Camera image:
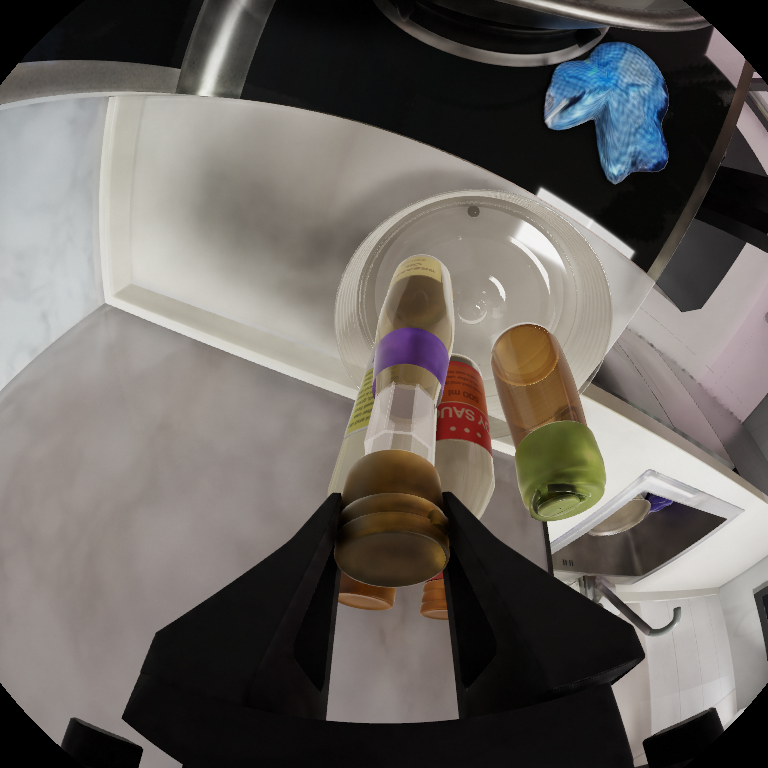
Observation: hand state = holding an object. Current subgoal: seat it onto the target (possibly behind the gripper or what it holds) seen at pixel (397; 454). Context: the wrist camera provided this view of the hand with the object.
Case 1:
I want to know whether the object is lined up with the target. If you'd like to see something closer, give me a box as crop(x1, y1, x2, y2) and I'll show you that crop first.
crop(270, 380, 540, 650)
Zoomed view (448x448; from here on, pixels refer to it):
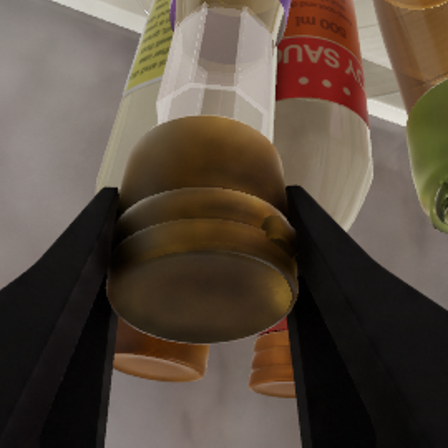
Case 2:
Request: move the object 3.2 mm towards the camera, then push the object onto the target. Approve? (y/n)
No. That move goes the wrong way. Tilt the object's rear end 6 deg left and 11 deg away from the camera, pivoting on its leading end. Shift the object 3.2 mm away from the camera. Then guide it straight on.
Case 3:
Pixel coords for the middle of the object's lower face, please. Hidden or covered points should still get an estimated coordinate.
[203, 174]
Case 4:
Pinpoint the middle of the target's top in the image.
[211, 123]
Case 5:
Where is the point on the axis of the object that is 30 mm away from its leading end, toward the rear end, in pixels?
[202, 289]
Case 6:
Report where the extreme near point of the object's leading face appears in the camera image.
[211, 112]
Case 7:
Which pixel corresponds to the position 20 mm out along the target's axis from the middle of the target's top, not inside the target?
[201, 192]
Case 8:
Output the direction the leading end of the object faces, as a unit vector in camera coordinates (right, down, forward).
[0.02, -0.46, 0.89]
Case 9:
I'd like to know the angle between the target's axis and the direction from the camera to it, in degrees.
50 deg
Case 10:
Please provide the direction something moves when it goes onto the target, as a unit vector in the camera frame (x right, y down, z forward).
[0.14, -0.61, 0.78]
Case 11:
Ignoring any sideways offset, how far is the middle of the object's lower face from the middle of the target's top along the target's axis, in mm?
17.3 mm
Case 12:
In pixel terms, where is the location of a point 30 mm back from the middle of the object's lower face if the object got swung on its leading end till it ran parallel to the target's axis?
[182, 301]
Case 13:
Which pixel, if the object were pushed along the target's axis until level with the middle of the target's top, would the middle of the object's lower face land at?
[212, 114]
